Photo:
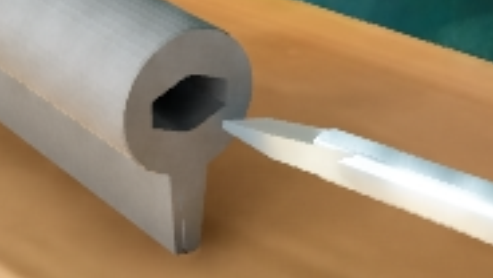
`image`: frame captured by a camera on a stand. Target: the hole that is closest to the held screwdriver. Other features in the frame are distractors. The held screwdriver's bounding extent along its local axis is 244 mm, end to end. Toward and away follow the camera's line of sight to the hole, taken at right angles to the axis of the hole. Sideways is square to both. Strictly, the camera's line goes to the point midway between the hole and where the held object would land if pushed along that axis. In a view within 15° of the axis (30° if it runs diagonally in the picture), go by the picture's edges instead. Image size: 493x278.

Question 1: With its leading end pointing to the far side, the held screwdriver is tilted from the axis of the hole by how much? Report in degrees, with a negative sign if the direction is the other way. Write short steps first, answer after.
Leading end at (245, 122)
30 mm back along its center line: (411, 183)
If it were straight, that would be at (412, 222)
The difference has a component of 18.5 px to the near side
At about 5.81 px/mm, that's 18.5 / 5.81 = 3.2 mm
Its back end leans asin(3.2 / 30) = 6° that way, so its leading end points to the far side
Final answer: 6

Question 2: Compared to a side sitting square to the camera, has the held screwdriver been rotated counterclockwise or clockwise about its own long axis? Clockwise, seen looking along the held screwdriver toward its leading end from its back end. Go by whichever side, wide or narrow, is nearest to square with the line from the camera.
Counterclockwise

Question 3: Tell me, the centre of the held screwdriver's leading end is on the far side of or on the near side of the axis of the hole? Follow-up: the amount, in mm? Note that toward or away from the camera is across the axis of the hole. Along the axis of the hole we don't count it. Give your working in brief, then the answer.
Leading end at (245, 122), hole at (189, 103)
Gap along the axis ≈ 0.3 mm
Pushed straight in, it lands at (243, 122)
Its miss has a component of 55.8 px to the far side
Scale that way ≈ 5.77 px/mm
Offset = 55.8 / 5.77 = 9.7 mm
Final answer: 9.7 mm to the far side
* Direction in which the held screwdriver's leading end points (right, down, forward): [-0.44, -0.22, 0.87]
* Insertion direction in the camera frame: [-0.47, -0.36, 0.81]
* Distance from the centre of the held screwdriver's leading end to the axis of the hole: 9.8 mm
